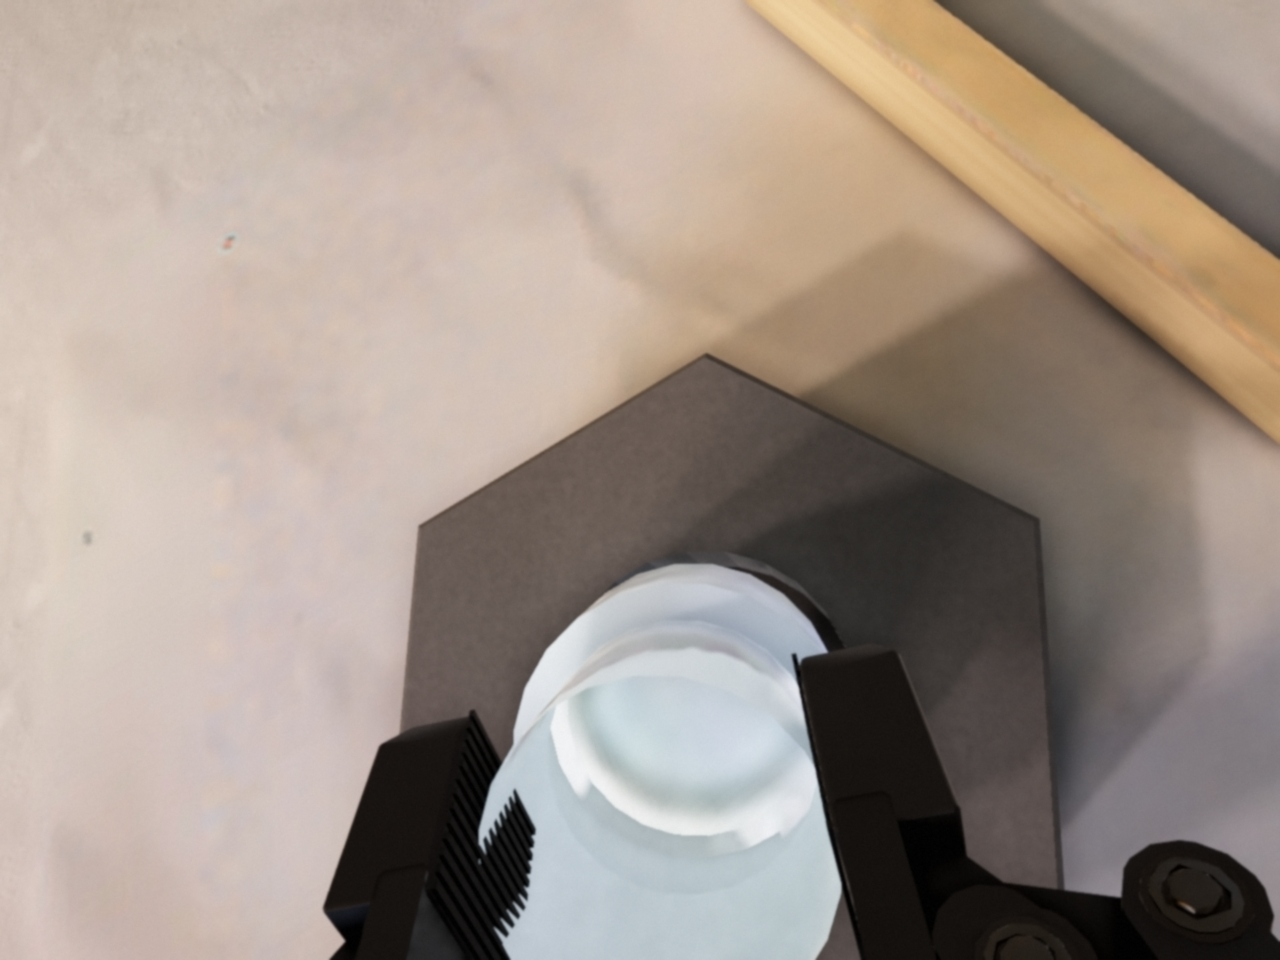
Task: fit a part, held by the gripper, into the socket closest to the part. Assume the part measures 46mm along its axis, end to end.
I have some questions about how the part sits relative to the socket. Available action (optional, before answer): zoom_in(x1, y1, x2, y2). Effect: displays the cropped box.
zoom_in(510, 370, 1100, 960)
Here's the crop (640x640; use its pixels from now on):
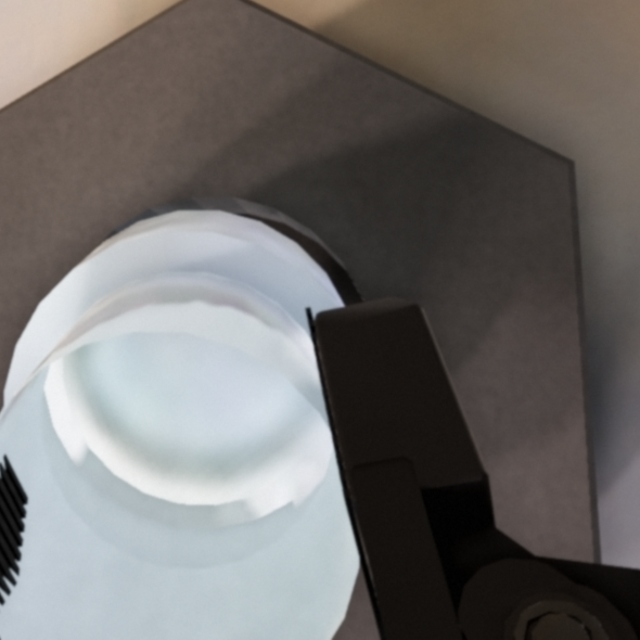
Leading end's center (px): [198, 365]
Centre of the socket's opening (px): [205, 367]
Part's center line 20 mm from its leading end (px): [184, 422]
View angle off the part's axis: 17°
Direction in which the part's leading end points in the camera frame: [0.13, -0.04, 0.99]
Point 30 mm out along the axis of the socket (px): [149, 370]
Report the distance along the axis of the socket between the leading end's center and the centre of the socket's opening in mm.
Hard to tell from nearly end-on: roughly 2 to 16 mm. A side view would settle it.
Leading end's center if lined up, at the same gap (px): [197, 367]
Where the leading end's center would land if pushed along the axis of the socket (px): [206, 365]
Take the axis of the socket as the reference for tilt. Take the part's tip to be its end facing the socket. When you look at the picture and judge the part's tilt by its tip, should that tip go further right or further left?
The tip should go further right.
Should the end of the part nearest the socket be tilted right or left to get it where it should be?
right
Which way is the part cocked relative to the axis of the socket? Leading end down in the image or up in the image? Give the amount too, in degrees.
16° up
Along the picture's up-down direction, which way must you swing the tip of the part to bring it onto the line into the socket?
Downward
